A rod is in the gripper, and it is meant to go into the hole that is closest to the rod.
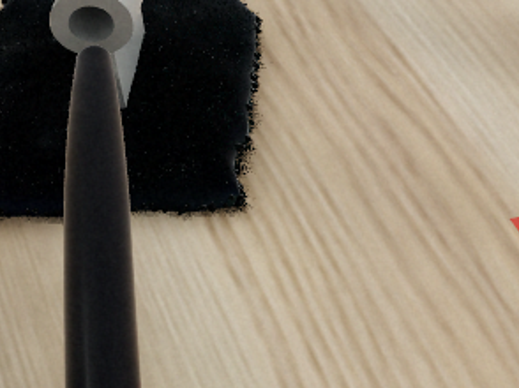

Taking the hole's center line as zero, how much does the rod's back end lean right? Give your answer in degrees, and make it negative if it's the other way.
9

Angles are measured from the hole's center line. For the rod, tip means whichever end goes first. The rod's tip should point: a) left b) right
b

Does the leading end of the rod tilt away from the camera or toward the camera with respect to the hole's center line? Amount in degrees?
Away, 6°

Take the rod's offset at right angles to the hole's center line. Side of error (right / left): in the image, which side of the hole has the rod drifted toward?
Right

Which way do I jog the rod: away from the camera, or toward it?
away

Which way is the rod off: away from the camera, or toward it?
toward

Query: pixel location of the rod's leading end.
(93,54)

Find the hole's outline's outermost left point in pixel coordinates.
(68,18)

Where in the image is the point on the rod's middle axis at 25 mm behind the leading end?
(94,117)

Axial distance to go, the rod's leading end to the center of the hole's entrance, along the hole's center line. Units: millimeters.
16 mm

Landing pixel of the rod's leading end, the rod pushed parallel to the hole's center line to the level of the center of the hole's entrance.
(105,16)

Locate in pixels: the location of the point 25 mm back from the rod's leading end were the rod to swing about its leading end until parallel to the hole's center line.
(72,123)
